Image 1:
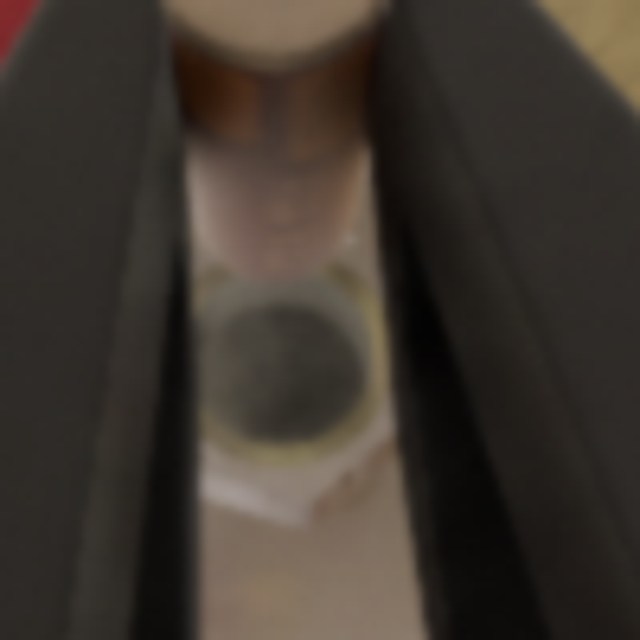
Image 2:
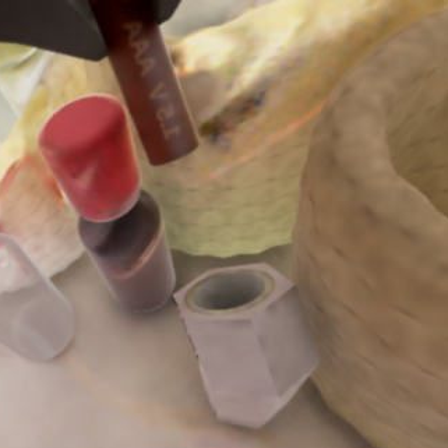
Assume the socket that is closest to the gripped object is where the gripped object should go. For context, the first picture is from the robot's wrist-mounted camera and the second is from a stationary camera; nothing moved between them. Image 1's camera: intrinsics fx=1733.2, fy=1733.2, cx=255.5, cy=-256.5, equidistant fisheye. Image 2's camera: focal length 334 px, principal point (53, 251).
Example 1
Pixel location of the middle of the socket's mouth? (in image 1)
(279, 354)

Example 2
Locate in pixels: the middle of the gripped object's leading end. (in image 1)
(274, 206)

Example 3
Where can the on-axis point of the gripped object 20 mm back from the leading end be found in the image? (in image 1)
(274, 113)

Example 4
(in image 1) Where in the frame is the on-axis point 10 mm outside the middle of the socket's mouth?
(279, 327)

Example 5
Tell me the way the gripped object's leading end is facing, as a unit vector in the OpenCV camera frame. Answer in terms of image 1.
[0.01, 0.49, 0.87]

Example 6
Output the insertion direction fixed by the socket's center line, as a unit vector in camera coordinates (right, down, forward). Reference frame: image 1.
[0.01, 0.53, 0.85]

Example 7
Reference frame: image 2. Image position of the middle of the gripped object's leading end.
(175, 156)

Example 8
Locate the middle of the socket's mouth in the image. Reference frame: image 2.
(226, 290)

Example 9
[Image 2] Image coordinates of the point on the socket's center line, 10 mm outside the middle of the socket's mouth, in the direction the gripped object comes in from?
(211, 250)

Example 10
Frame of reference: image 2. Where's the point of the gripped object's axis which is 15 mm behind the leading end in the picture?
(148, 83)

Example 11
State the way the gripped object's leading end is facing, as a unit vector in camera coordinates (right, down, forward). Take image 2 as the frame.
[0.45, 0.85, 0.27]

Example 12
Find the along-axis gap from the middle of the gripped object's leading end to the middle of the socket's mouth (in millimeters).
30.9

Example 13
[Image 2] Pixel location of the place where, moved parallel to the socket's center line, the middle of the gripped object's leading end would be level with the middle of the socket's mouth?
(223, 283)

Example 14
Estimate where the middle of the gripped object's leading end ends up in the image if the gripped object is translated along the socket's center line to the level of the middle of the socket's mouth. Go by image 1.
(275, 315)

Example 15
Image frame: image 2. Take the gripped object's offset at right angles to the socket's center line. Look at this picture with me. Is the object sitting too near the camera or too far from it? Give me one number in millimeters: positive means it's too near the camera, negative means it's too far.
-3.2 mm

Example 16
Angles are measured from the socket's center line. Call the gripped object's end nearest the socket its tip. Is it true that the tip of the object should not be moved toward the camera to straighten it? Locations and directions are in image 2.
No

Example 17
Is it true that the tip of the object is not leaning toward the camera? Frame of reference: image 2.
Yes

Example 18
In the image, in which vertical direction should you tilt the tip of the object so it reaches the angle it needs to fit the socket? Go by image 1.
Down

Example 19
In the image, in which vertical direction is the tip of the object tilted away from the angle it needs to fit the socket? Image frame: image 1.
Up
